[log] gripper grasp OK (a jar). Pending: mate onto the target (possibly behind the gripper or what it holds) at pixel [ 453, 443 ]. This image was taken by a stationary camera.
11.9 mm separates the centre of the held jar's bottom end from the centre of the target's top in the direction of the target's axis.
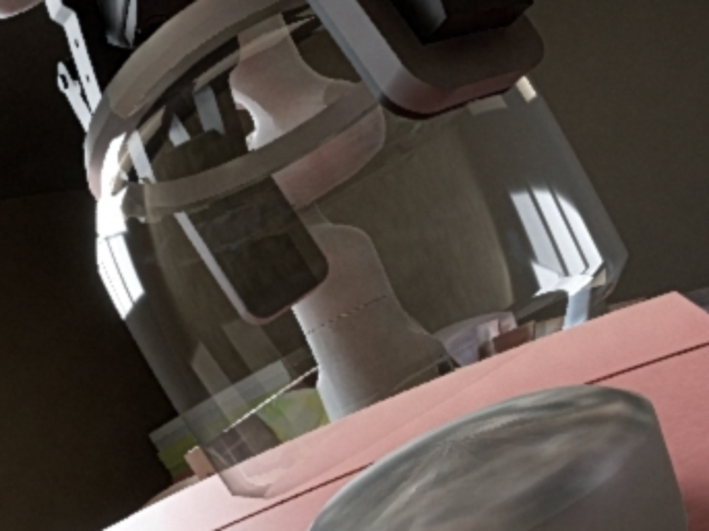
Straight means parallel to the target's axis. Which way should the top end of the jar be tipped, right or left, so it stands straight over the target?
It should be tipped right.
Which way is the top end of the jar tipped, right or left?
It's tipped left.
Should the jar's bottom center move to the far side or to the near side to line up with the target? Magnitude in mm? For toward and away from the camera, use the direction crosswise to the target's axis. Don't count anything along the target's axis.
1.5 mm to the far side
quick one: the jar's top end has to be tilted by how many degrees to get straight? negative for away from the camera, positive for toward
+4°
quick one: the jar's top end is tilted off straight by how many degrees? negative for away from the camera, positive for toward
-4°
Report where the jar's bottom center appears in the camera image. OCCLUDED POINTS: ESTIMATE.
(433, 380)
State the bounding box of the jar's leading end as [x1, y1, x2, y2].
[255, 278, 625, 505]
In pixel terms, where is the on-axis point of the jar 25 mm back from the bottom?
(359, 254)
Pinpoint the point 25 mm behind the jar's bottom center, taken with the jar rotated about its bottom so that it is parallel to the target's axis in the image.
(375, 244)
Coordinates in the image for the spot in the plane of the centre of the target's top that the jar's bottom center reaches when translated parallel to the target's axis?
(461, 442)
